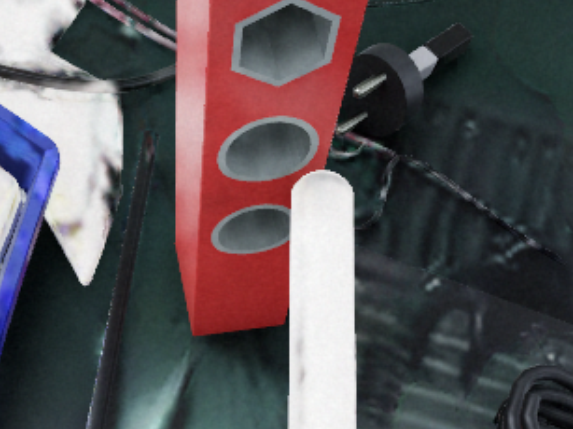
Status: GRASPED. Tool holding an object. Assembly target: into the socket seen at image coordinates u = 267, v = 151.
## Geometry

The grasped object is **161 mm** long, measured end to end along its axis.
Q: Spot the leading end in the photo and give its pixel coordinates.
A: [321, 185]
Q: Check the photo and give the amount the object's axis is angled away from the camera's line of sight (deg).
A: 52°
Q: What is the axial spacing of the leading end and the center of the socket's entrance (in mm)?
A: 3.4 mm
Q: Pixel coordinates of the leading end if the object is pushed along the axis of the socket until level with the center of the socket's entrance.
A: [318, 174]
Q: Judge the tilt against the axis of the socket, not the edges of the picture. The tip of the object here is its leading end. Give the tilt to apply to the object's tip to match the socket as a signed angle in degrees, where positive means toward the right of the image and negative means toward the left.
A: -11°
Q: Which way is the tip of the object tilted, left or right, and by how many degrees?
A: Right, 11 degrees
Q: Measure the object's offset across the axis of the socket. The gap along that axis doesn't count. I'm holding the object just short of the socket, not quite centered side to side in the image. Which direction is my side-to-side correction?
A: Leftward.
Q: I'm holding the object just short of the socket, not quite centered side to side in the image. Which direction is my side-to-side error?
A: Rightward.
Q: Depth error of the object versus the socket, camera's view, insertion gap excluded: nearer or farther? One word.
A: farther
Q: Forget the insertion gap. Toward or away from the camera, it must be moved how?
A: Toward the camera
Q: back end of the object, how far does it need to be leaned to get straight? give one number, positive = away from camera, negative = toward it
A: +6°
